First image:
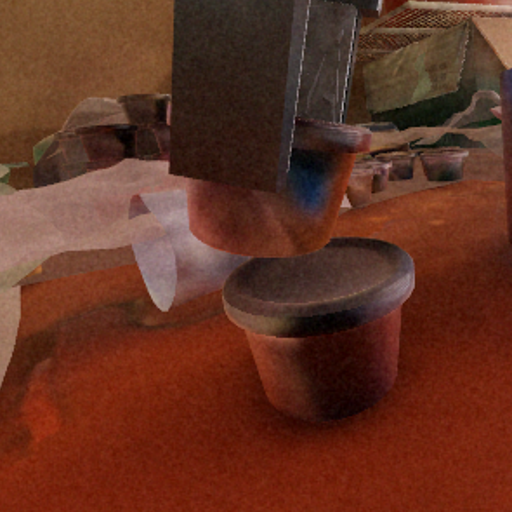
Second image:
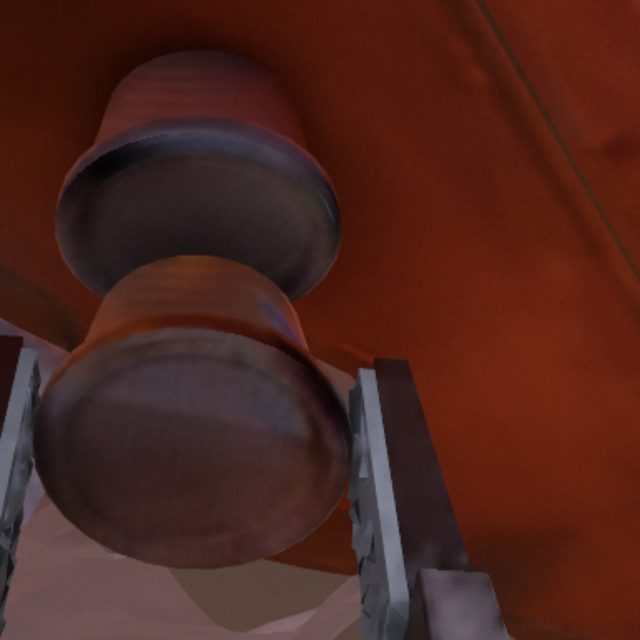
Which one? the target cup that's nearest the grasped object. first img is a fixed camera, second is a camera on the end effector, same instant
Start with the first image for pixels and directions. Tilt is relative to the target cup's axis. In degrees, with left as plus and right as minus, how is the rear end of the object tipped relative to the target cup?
-14°

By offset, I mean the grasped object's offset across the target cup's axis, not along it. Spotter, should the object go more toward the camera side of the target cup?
Yes

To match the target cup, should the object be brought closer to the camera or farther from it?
Closer

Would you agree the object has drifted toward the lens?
No

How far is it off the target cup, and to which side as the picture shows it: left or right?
11.2 mm to the left

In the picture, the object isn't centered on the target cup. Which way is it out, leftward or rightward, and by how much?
Leftward, 11.2 mm

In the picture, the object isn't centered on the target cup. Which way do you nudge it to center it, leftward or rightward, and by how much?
Rightward, 11.2 mm

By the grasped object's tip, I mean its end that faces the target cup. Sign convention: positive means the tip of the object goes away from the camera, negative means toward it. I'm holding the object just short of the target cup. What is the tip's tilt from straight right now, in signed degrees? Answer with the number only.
4

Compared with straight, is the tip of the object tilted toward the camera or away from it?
The tip is tilted 4° away from the camera.
